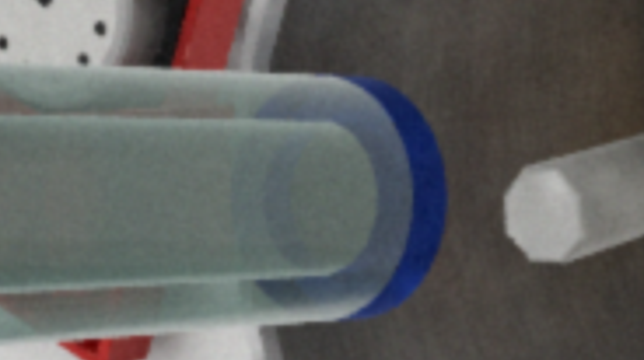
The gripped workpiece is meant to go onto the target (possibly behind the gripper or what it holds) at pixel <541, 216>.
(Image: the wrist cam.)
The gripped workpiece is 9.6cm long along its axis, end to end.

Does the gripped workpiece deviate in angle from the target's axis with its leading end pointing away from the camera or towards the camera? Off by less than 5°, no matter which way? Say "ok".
ok
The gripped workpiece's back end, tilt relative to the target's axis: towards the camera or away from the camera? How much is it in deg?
Away, 2.0°
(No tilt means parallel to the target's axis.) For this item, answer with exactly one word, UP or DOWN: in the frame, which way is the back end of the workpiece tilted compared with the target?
UP
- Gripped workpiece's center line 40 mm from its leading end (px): [91, 201]
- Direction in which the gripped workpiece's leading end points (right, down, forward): [0.60, 0.04, 0.80]
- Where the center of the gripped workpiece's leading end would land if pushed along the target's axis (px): [495, 159]
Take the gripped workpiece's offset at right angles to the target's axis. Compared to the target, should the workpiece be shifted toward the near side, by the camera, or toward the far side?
Toward the near side, 4.4 mm.
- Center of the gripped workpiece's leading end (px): [354, 197]
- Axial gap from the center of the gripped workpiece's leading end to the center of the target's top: 29.2 mm
